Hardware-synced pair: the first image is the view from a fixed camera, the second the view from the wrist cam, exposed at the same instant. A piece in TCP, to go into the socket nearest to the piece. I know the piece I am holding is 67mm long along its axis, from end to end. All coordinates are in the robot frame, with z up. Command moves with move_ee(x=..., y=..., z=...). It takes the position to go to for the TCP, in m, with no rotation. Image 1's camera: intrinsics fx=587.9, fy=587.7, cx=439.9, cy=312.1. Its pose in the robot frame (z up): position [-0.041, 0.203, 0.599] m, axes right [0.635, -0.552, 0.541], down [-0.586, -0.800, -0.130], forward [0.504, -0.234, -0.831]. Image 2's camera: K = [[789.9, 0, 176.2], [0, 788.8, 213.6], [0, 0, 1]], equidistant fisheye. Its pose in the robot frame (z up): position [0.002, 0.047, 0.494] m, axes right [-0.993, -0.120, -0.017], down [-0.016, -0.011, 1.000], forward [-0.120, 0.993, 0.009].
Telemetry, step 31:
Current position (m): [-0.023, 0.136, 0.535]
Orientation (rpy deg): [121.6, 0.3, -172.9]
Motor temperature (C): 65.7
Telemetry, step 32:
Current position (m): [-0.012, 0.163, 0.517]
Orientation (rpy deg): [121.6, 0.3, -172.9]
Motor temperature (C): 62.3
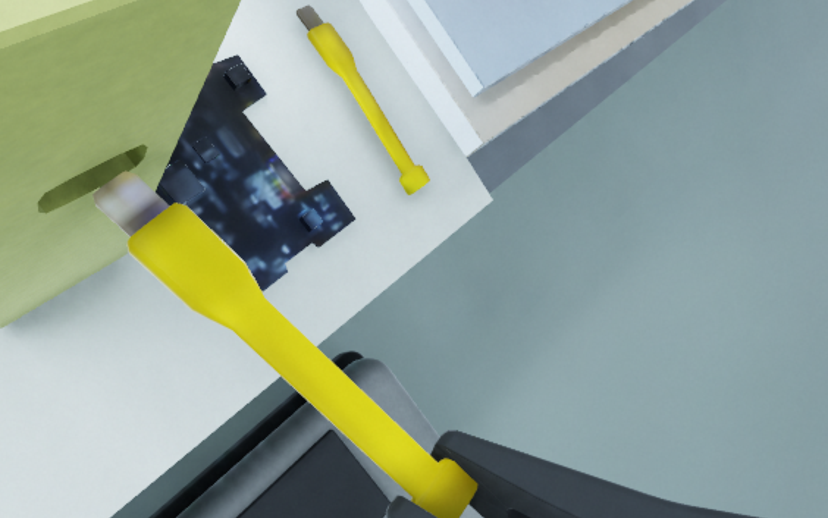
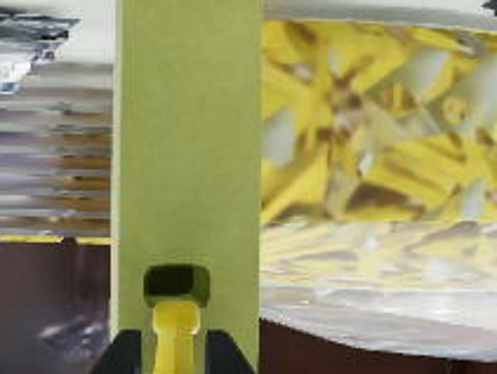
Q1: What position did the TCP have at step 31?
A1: [-0.023, 0.136, 0.535]

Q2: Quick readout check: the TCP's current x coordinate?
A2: -0.012 m

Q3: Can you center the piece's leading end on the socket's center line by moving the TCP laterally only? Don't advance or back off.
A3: move_ee(x=-0.012, y=0.163, z=0.514)
